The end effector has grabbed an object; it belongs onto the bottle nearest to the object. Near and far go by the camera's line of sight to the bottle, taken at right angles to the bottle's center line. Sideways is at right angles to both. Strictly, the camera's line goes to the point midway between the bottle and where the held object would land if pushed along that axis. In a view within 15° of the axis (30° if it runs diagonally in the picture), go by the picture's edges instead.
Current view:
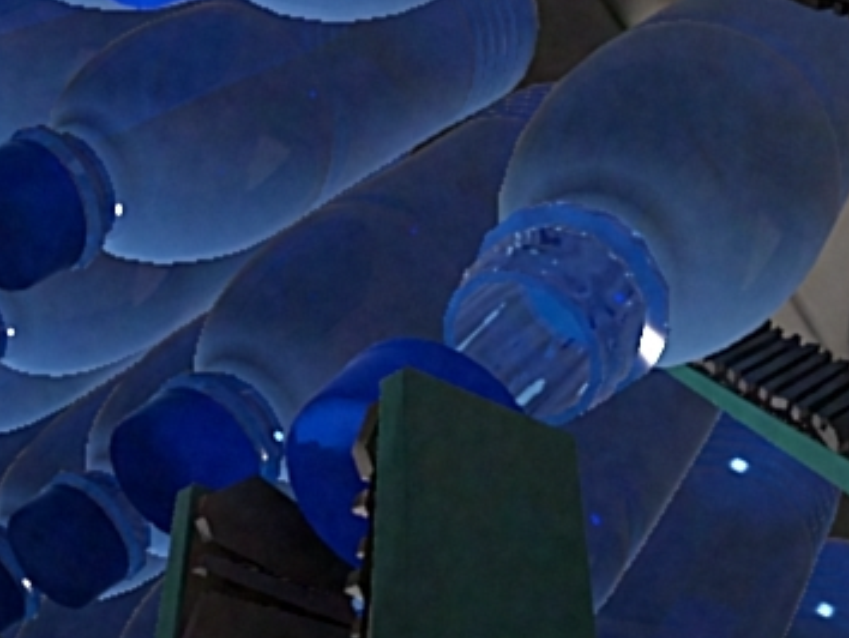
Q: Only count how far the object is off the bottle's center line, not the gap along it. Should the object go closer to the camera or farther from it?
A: Closer
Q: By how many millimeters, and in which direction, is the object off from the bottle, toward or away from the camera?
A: 4 mm away from the camera
